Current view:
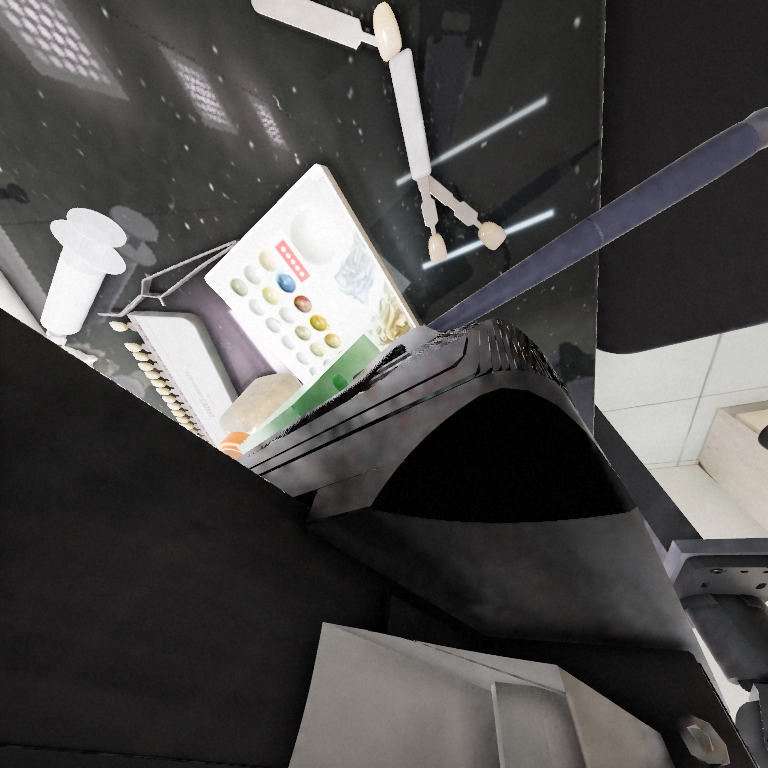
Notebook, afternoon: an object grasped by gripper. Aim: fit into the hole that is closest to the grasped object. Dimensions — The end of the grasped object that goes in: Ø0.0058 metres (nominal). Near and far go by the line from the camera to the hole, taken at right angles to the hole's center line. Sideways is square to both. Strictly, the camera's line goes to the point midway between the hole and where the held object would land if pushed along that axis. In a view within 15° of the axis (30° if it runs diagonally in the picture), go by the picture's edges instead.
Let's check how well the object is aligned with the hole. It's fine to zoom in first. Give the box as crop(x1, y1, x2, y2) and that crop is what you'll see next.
crop(300, 330, 400, 430)
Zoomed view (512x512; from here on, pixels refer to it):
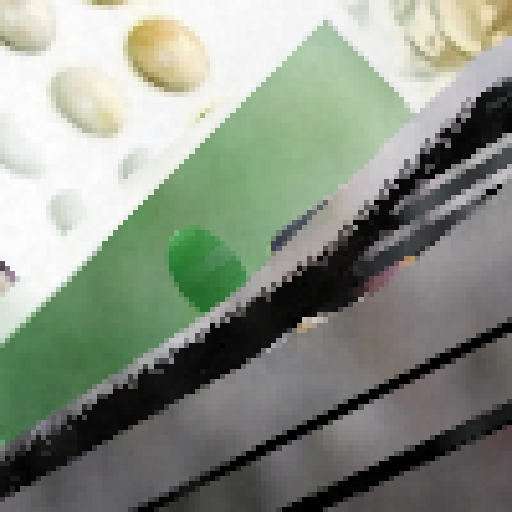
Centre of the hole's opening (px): (210, 274)
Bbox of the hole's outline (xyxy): [167, 227, 251, 322]
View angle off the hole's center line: 53°
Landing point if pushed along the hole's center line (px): (254, 280)

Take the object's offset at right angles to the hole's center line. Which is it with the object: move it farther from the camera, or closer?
Move it closer to the camera, 4.8 mm.
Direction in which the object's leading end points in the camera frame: [-0.78, 0.45, 0.44]
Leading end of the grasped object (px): (281, 261)
